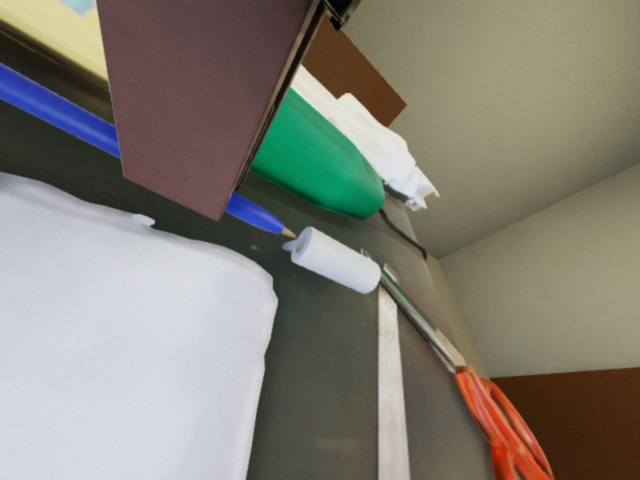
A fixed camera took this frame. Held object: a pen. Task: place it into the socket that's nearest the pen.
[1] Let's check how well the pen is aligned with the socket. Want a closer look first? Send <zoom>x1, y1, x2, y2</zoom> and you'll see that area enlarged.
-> <zoom>220, 190, 320, 290</zoom>
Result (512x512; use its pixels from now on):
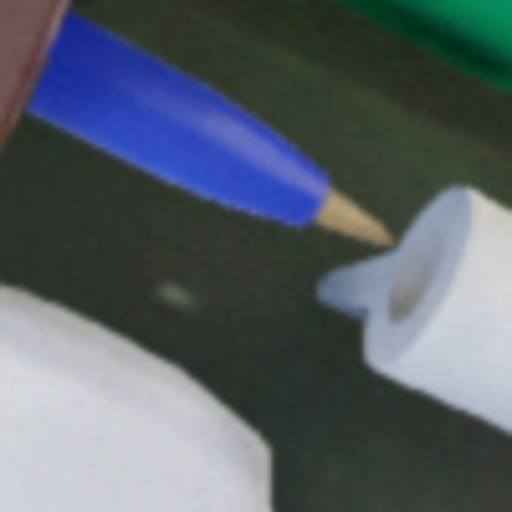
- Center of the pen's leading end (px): (395, 244)
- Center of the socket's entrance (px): (415, 275)
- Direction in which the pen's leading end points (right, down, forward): [0.80, 0.44, 0.39]
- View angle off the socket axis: 71 degrees
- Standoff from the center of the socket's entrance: 1.6 mm
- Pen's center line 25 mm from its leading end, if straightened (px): (118, 101)
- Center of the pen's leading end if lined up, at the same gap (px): (399, 267)
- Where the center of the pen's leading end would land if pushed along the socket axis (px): (411, 252)
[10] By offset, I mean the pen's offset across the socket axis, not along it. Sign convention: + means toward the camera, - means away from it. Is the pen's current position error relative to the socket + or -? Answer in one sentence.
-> The error is -.
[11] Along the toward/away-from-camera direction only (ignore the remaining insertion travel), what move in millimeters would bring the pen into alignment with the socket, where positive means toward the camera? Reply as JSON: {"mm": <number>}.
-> {"mm": 4.0}
